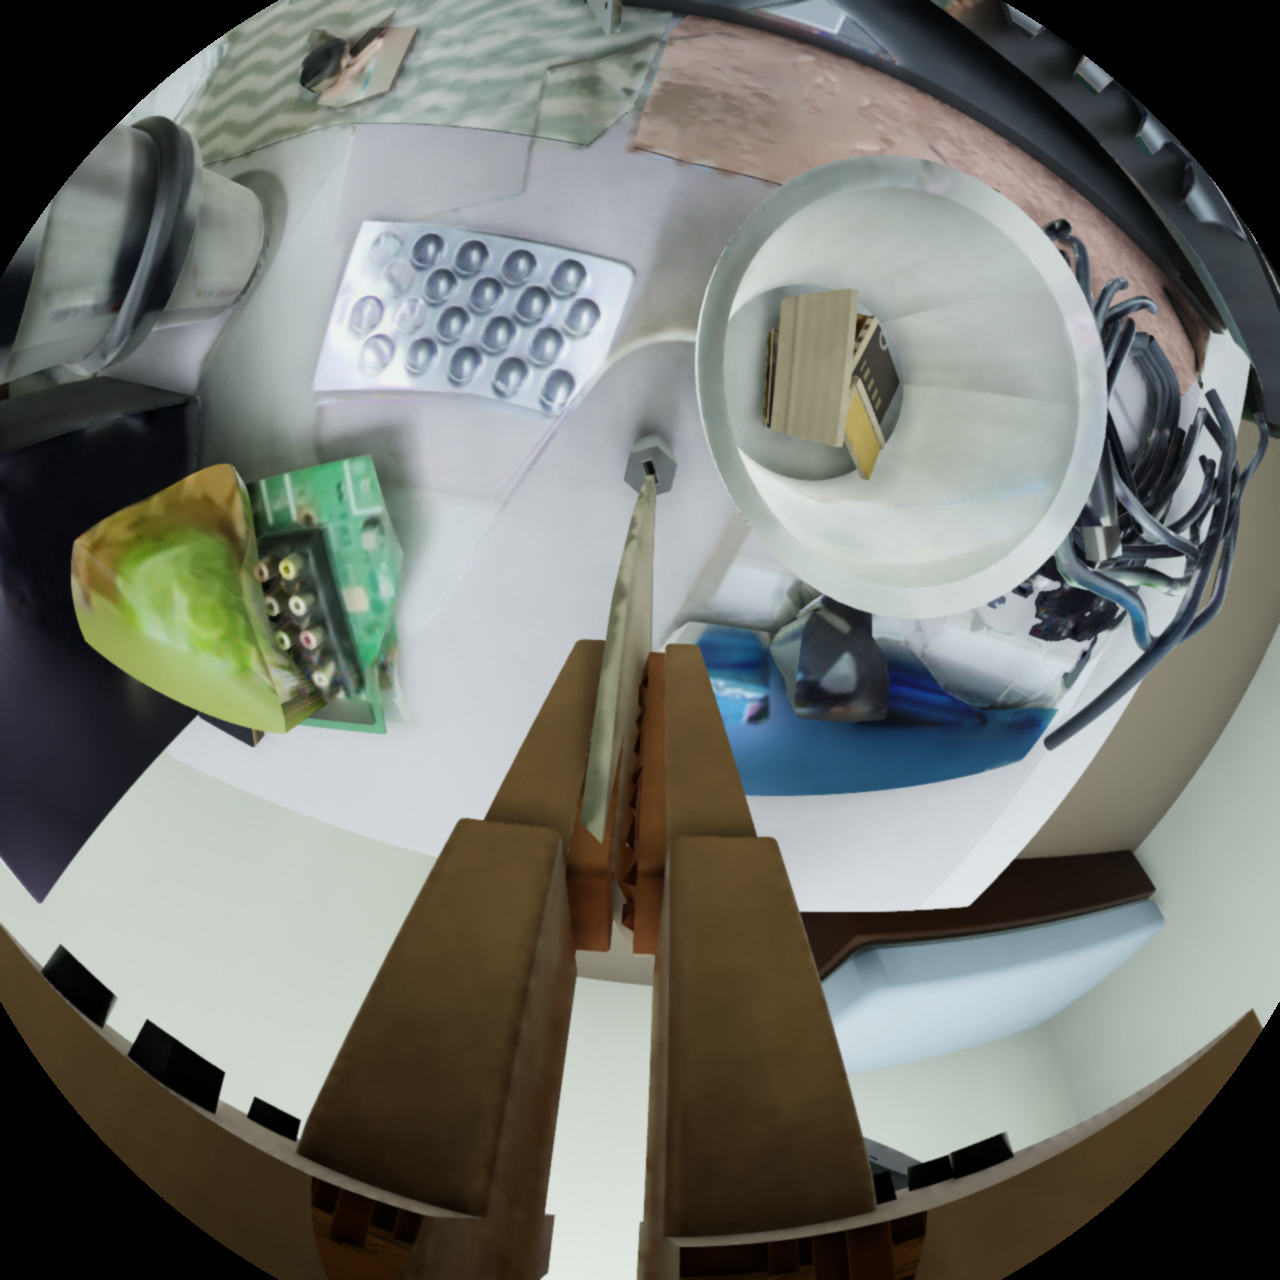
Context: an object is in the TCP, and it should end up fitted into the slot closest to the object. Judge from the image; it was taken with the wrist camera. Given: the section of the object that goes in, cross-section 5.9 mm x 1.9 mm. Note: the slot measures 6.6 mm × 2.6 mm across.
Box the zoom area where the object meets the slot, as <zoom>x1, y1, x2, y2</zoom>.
<zoom>610, 420, 710, 520</zoom>
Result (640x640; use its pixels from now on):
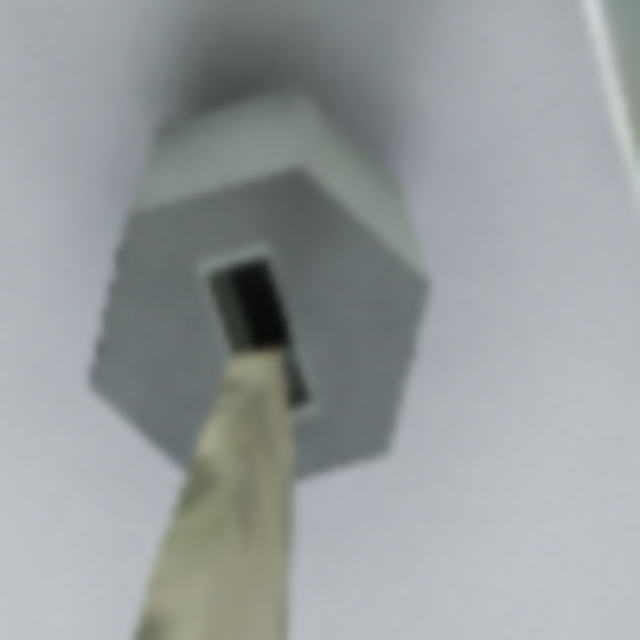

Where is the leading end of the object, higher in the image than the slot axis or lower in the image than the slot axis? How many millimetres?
0.2 mm higher

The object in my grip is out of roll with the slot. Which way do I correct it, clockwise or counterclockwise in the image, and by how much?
Counterclockwise, by 5°.

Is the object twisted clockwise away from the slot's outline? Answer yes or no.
Yes

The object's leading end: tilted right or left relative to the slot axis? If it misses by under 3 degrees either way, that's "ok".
ok

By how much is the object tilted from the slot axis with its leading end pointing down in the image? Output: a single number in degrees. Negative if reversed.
-7

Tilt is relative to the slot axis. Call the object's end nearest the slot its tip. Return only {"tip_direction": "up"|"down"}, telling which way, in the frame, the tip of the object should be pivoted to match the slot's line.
{"tip_direction": "down"}

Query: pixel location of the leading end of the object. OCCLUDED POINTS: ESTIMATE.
[258, 364]

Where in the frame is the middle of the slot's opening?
[258, 338]

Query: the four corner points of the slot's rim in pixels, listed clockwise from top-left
[205, 273], [265, 256], [311, 402], [252, 420]

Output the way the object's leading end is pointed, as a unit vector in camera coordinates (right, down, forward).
[0.05, -0.59, 0.81]

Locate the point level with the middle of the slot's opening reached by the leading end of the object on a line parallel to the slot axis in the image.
[259, 333]

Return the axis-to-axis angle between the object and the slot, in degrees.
8
